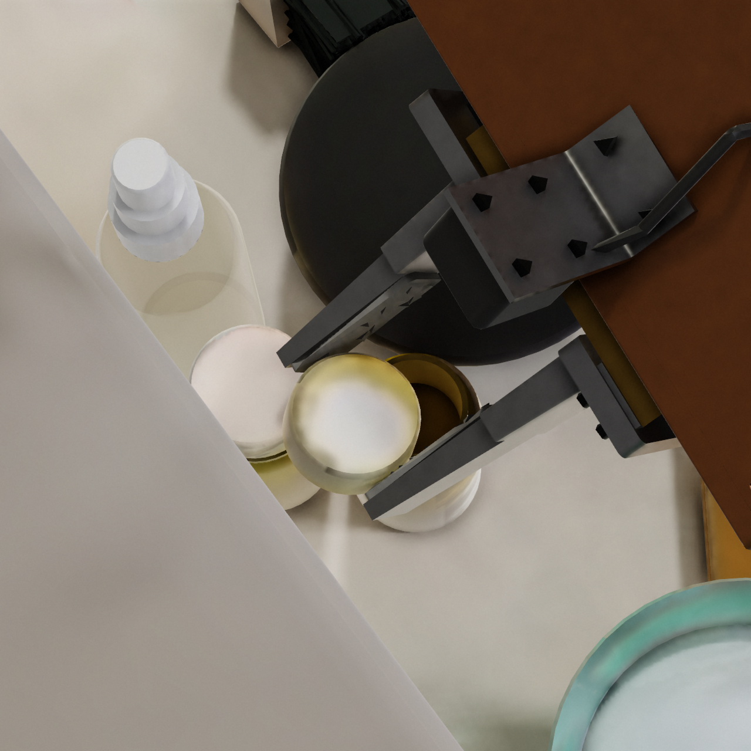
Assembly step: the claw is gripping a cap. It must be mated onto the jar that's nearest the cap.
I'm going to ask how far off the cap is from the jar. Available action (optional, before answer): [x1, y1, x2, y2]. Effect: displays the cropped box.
[110, 140, 550, 580]
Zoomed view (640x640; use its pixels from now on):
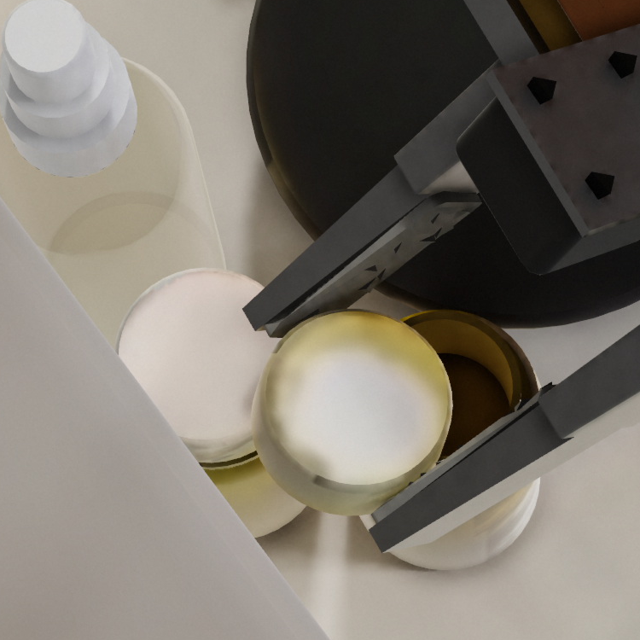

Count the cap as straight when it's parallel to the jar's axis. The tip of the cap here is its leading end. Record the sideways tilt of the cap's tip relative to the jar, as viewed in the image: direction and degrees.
Left, 8°

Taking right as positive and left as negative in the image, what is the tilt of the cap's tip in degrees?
-8°

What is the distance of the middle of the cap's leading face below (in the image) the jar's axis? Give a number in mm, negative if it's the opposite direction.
8.2

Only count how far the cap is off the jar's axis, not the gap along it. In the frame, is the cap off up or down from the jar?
down

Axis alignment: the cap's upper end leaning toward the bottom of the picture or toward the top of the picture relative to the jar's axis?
up

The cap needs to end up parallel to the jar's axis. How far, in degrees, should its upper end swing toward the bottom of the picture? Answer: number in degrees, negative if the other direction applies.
6

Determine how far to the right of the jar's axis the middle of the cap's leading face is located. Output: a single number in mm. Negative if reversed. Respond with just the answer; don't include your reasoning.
-15.5

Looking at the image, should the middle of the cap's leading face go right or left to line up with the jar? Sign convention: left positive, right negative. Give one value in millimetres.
-15.5

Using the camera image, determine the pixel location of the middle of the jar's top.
(442, 387)

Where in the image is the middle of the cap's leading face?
(347, 425)

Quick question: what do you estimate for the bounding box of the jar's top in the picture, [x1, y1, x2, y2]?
[363, 311, 520, 464]

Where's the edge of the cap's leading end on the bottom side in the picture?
(348, 518)

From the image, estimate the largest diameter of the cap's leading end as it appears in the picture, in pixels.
195 px

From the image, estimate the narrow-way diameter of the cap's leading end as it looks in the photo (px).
182 px

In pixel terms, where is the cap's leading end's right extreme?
(443, 428)

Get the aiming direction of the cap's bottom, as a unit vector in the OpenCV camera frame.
[-0.12, 0.33, 0.94]

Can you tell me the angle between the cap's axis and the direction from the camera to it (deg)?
19°

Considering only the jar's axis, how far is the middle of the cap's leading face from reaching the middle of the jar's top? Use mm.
Unclear when looking along the axis: about 0 to 40 mm. A look from the side would settle it.

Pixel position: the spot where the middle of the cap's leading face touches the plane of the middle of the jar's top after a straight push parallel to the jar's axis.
(348, 436)

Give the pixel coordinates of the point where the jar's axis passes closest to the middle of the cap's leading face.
(441, 375)
